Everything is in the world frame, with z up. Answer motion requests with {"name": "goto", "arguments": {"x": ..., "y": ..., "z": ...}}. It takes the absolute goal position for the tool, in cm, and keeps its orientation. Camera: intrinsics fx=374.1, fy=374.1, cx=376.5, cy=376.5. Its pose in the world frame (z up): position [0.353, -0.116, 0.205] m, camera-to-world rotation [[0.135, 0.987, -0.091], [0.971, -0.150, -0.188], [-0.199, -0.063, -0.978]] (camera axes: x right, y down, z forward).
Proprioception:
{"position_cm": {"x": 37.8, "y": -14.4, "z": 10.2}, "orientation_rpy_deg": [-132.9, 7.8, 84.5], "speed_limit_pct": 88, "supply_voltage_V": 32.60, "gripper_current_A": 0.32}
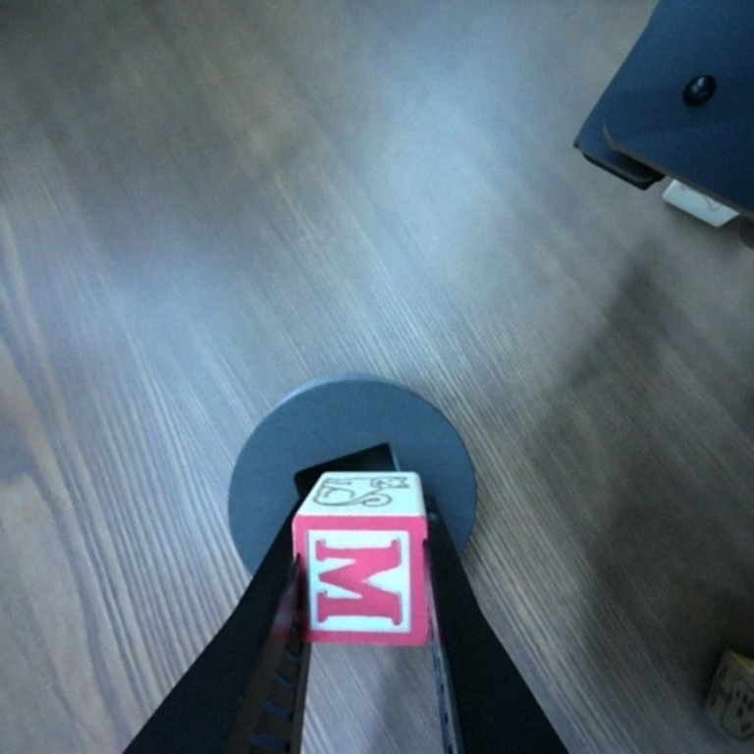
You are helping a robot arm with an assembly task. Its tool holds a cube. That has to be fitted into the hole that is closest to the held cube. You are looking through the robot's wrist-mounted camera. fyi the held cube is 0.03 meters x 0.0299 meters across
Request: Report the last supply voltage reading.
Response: 32.60 V

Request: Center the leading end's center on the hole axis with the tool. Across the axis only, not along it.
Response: {"name": "goto", "arguments": {"x": 37.9, "y": -14.7, "z": 10.3}}

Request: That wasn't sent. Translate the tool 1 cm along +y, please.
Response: {"name": "goto", "arguments": {"x": 37.8, "y": -13.4, "z": 10.2}}
